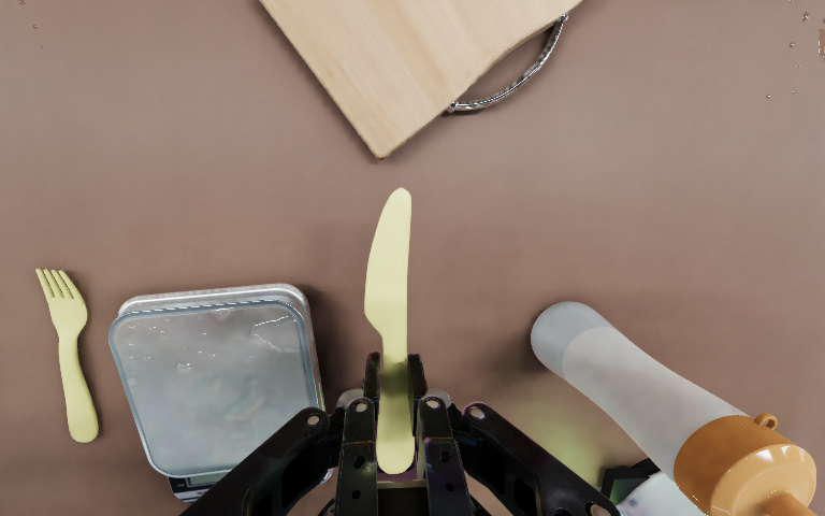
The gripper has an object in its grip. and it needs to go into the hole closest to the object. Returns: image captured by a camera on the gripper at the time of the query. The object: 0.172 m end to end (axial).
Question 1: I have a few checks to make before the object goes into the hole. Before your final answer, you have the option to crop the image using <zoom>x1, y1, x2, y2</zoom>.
<zoom>310, 340, 470, 500</zoom>
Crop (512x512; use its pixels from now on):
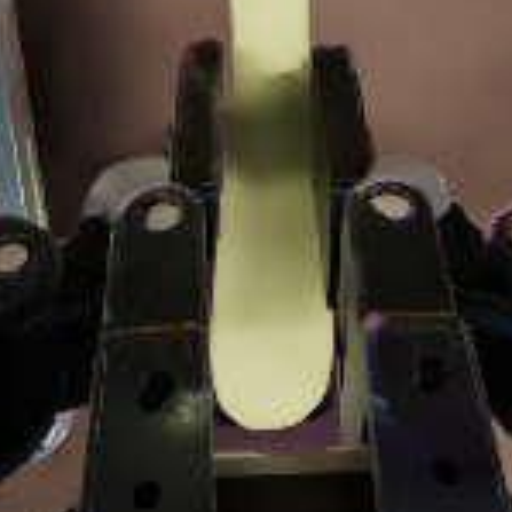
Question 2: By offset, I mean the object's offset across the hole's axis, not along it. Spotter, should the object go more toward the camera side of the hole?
No
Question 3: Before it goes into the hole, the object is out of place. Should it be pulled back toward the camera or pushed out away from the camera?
Pushed out
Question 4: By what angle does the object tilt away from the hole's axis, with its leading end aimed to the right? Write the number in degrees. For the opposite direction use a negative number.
0
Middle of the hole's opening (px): [272, 407]
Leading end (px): [272, 425]
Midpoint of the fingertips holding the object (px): [272, 99]
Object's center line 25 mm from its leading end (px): [272, 316]
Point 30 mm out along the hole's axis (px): [272, 279]
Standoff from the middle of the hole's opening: 0.1 mm
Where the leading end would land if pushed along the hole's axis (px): [272, 425]
